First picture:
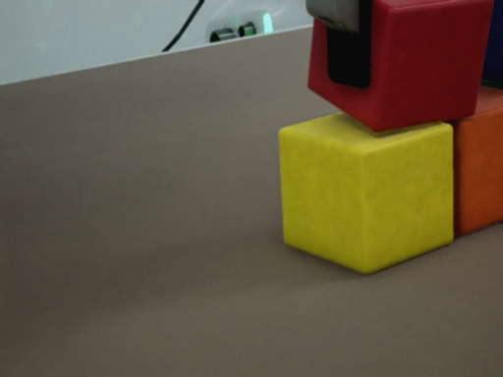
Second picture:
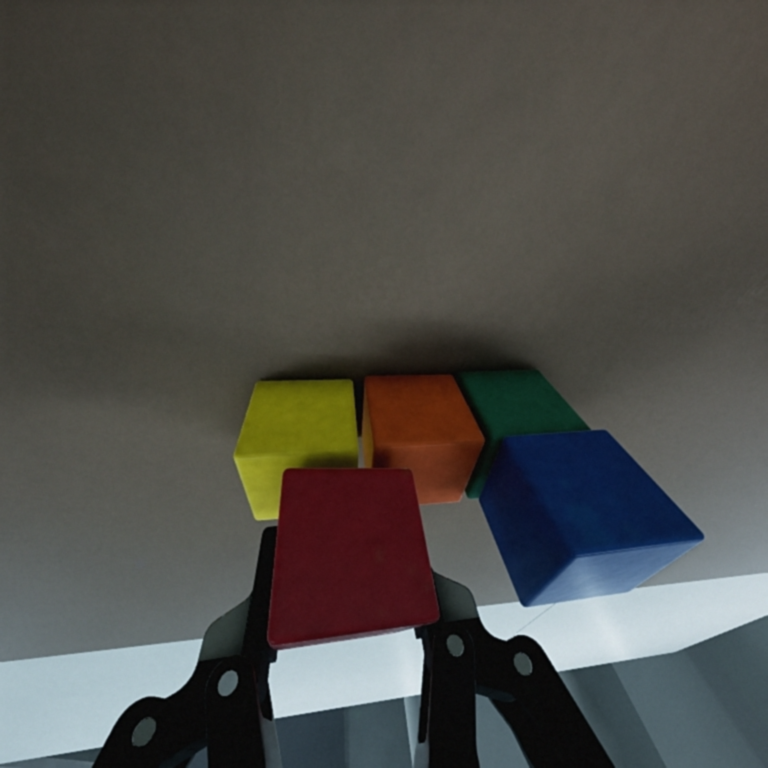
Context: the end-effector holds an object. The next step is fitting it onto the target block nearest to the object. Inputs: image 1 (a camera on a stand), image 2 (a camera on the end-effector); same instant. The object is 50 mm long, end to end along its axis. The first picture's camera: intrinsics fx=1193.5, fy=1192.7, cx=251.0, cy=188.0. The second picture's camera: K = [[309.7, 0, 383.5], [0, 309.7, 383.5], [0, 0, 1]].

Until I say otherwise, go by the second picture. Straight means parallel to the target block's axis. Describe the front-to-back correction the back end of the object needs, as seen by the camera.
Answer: Leaning toward the camera
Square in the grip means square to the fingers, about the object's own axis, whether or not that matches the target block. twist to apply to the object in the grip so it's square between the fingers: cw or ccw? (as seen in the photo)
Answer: ccw
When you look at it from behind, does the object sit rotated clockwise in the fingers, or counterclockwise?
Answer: clockwise
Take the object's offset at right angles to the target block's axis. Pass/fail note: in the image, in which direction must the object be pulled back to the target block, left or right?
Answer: Left
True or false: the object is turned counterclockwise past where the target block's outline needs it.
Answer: False
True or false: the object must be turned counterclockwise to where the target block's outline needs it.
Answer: True
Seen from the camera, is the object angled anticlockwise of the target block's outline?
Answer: No
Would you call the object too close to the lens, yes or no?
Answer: Yes
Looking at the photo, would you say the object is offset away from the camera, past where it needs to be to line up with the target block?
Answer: No
